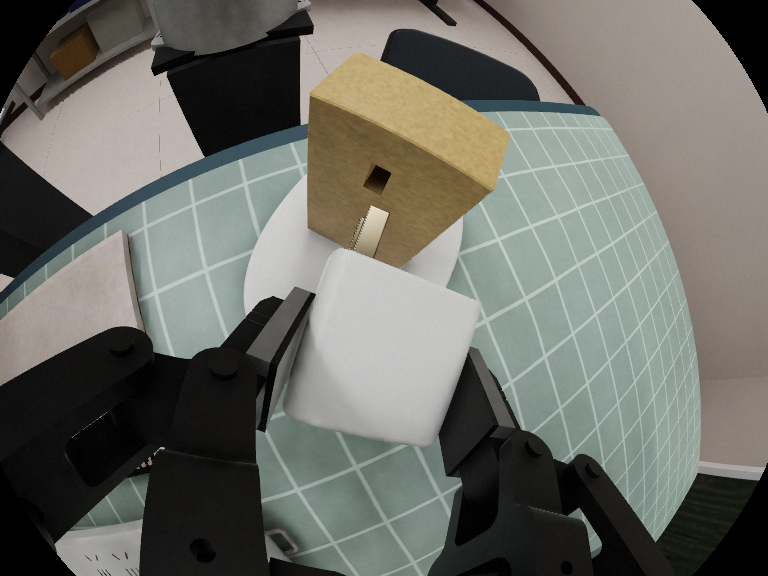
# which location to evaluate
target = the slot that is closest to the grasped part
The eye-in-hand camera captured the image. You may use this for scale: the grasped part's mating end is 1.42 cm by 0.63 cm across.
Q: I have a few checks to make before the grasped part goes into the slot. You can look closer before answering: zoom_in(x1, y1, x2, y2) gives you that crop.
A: zoom_in(260, 140, 530, 410)
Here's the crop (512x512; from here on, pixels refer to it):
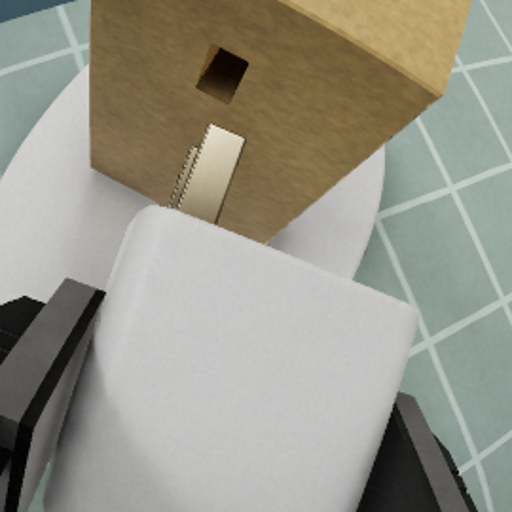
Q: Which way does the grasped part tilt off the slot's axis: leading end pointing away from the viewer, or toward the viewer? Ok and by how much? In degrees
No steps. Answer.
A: 7° toward
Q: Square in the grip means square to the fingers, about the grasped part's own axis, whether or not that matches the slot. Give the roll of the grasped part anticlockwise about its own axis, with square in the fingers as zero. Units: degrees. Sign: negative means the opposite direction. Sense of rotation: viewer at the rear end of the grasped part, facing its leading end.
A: -7
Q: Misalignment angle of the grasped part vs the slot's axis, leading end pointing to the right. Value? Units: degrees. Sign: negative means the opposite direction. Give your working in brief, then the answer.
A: Leading end at (216, 142)
50 mm back along its center line: (111, 446)
If it were straight, that would be at (64, 434)
The difference has a component of 49.9 px to the right
At about 6.86 px/mm, that's 49.9 / 6.86 = 7.3 mm
Its rear end leans asin(7.3 / 50) = 8° that way, so its leading end points to the left
So: -8
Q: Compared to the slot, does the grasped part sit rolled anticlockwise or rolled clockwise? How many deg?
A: 6° clockwise
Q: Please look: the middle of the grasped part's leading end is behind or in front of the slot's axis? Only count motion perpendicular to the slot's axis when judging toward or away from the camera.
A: In front
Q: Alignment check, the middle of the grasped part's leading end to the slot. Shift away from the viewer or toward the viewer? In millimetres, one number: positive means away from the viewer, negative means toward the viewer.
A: 2.6
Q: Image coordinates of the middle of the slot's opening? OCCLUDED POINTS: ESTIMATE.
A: (220, 75)
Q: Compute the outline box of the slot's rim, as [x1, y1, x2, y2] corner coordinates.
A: [195, 42, 249, 105]
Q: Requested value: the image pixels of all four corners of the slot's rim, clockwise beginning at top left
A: (211, 42), (249, 62), (228, 105), (195, 87)
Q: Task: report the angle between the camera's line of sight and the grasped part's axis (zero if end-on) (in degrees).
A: 70
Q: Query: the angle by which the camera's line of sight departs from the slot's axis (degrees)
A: 56
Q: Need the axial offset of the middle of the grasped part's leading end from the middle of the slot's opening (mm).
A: 13.1
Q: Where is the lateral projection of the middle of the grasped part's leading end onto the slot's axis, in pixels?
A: (186, 133)
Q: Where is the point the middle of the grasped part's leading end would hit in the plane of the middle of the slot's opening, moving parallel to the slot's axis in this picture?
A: (250, 83)
